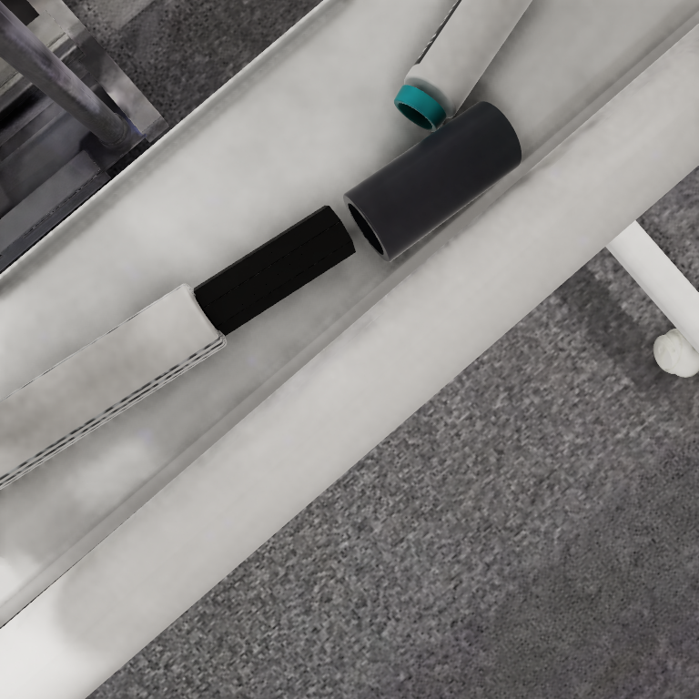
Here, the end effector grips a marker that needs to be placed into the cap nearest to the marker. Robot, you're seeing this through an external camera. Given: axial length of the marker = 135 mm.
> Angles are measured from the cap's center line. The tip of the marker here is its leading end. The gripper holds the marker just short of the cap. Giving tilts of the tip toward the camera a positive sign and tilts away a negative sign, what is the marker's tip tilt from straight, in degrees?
-3.1°
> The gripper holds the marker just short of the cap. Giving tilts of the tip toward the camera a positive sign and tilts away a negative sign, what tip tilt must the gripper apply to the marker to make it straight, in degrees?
+3.1°
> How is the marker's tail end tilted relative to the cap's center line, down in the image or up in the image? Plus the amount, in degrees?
2.9 degrees up
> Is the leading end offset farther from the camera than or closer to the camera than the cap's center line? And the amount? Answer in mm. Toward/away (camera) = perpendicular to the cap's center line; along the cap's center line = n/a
0.8 mm closer
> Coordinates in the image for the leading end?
(340, 228)
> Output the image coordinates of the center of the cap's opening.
(367, 228)
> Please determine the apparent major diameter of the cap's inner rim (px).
62
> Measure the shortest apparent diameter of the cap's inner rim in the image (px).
9
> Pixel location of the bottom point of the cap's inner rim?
(384, 254)
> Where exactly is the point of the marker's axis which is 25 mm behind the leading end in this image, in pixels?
(254, 283)
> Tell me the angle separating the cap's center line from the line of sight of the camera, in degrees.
81.3
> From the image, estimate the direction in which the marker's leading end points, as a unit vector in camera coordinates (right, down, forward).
[0.83, -0.55, 0.07]
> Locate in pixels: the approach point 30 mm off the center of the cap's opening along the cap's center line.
(268, 298)
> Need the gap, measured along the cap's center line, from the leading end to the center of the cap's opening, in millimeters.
5.6
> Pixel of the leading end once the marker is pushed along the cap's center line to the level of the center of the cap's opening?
(358, 215)
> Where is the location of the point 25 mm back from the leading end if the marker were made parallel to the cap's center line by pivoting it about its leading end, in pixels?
(257, 287)
